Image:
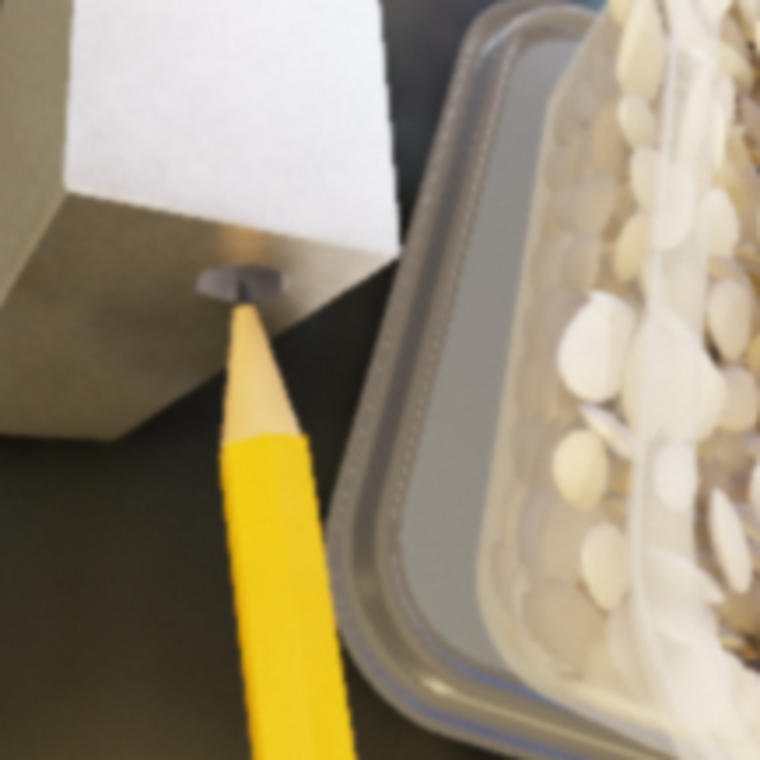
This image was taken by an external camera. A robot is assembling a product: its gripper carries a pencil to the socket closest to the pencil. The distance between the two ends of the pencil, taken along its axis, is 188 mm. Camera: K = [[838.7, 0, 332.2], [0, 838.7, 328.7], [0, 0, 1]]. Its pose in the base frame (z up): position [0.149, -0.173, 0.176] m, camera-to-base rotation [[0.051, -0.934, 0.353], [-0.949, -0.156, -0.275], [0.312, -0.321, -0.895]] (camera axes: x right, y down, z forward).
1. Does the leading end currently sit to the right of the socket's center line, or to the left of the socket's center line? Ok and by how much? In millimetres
0 mm
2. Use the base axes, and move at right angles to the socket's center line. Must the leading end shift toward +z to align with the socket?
no
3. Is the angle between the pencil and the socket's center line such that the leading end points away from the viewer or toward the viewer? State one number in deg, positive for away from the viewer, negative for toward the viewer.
3.3
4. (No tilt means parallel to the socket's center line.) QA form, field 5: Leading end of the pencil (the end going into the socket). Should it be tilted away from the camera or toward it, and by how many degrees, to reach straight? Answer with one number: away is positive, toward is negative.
-3.3°
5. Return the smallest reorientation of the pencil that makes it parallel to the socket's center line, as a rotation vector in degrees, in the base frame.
[0, -4, -5]
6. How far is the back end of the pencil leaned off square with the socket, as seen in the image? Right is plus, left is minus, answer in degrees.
5.7°
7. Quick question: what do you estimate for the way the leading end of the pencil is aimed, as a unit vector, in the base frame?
[0.98, 0.19, -0.08]
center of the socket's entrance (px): (244, 284)
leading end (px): (240, 280)
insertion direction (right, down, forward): [-0.05, -0.95, 0.32]
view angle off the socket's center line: 68.1°
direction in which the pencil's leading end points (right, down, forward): [-0.16, -0.92, 0.36]
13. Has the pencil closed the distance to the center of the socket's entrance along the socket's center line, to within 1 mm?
yes
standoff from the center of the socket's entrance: 1 mm
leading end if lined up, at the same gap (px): (244, 290)
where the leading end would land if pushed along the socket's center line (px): (240, 274)
